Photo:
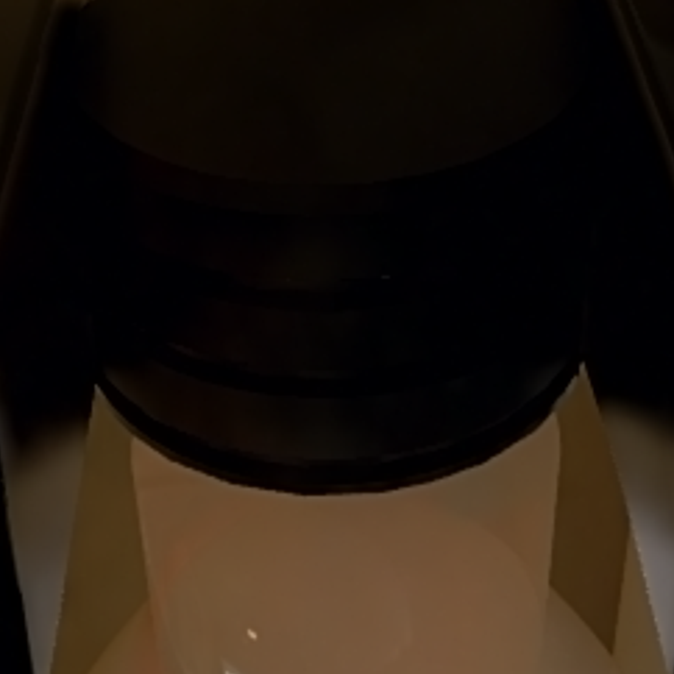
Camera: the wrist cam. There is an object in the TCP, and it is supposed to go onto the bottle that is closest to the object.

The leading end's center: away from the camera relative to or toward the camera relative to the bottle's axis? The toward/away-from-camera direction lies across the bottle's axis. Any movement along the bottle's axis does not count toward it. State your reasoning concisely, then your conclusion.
Leading end at (338, 317), bottle at (346, 433)
Gap along the axis ≈ 4.9 mm
Pushed straight on, it lands at (339, 378)
Its miss has a component of 55.4 px away from the camera
Scale that way ≈ 11.61 px/mm
Offset = 55.4 / 11.61 = 4.8 mm
=> away

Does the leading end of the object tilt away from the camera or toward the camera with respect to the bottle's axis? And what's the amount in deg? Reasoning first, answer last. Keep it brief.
If it were straight, the object would be seen about 50° from end-on
It's seen about 51° from end-on
Its upper end leans 51 - 50 = 1° away from the camera, so its leading end points toward the camera
=> 1° toward
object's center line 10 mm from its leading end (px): (333, 177)
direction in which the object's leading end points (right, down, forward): [0.00, 0.82, 0.57]
